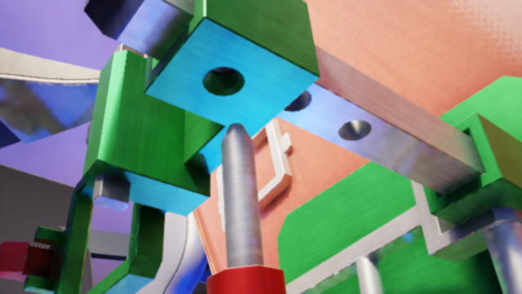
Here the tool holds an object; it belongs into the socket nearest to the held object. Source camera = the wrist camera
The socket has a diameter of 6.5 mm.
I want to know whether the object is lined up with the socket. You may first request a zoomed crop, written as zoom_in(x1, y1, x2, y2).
zoom_in(110, 24, 380, 294)
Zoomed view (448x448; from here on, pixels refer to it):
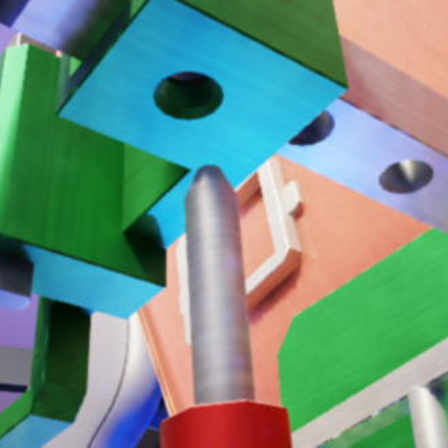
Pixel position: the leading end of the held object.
(208, 169)
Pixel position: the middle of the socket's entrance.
(188, 95)
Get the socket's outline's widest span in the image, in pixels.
56
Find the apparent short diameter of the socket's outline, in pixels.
39
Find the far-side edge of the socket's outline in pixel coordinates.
(189, 114)
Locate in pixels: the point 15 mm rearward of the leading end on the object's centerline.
(217, 288)
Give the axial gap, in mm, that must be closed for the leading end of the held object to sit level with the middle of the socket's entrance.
12.3 mm
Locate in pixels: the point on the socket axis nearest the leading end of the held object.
(190, 173)
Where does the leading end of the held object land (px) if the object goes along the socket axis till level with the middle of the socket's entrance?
(205, 91)
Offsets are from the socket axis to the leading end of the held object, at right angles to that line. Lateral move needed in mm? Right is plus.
-2.1 mm
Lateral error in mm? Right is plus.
2.1 mm
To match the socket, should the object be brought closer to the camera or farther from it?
Farther
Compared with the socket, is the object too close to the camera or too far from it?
Too close
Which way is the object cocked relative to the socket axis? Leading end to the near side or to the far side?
near side
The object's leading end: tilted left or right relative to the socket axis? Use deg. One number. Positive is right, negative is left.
-1
